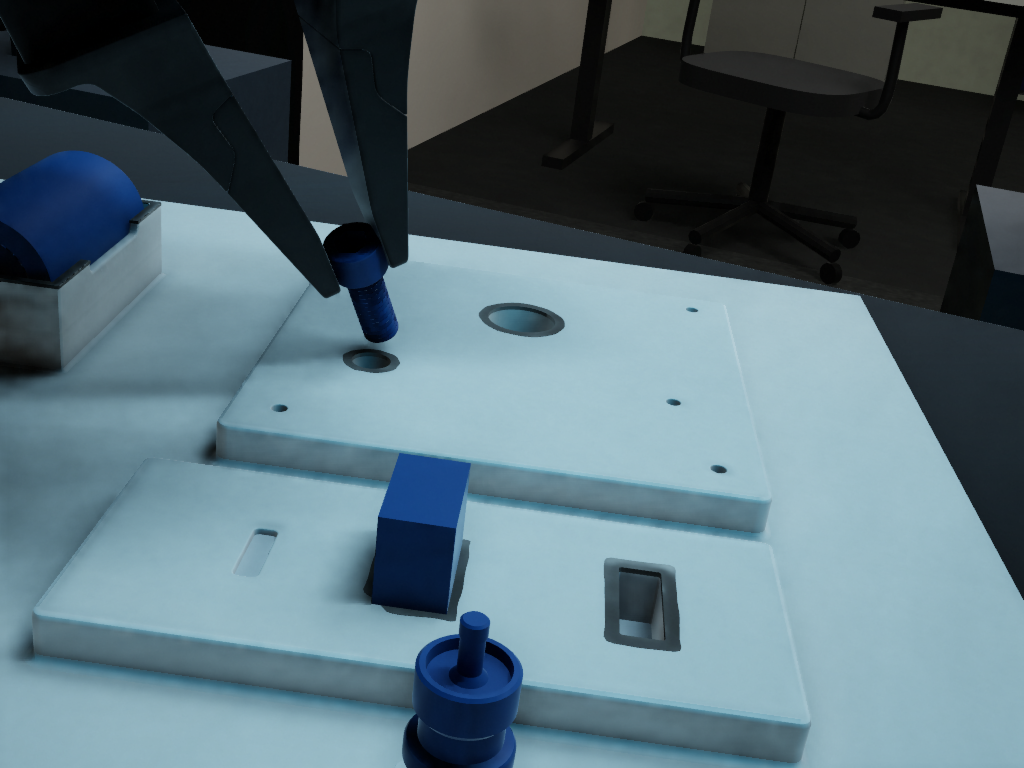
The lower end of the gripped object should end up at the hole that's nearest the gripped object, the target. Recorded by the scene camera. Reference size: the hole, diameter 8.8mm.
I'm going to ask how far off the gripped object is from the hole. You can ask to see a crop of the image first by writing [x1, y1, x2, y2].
[260, 210, 480, 430]
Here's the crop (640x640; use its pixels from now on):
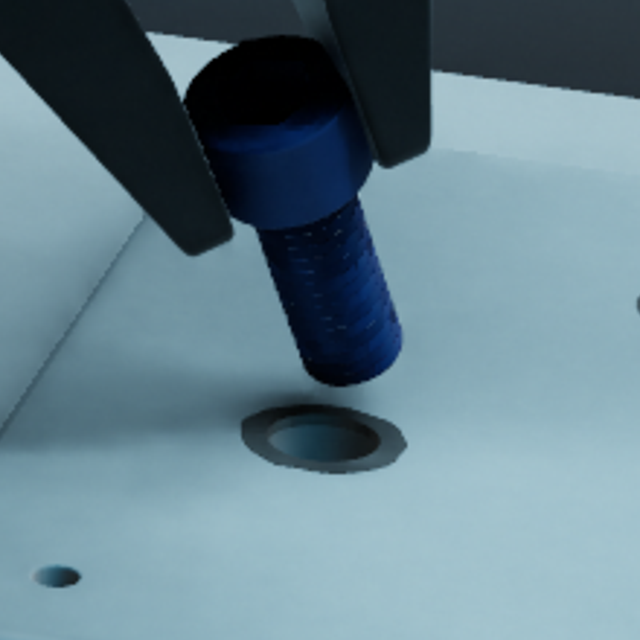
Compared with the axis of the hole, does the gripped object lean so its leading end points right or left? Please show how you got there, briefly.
Leading end at [354, 352]
20 mm back along its center line: [293, 175]
If it were straight, that would be at [372, 113]
The difference has a component of 73.2 px left
At about 13.26 px/mm, that's 73.2 / 13.26 = 5.5 mm
Its top leans asin(5.5 / 20) = 16° that way, so its leading end points right
Answer: right
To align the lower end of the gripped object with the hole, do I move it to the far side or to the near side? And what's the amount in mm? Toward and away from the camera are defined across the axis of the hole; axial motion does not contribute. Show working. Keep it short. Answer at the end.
Leading end at [354, 352], hole at [323, 437]
Gap along the axis ≈ 4.0 mm
Pushed straight in, it lands at [350, 397]
Its miss has a component of 42.0 px to the far side
Scale that way ≈ 5.18 px/mm
Offset = 42.0 / 5.18 = 8.1 mm
Answer: near side, 8.1 mm
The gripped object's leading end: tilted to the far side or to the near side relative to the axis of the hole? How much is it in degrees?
far side, 25°
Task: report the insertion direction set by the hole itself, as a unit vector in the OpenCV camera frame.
[-0.12, 0.90, 0.42]
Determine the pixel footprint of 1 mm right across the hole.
13.0
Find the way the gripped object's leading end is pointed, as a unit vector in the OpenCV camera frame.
[0.14, 0.63, 0.77]
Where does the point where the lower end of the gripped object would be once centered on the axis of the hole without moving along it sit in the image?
[327, 391]
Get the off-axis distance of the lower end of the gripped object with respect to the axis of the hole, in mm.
8.3 mm
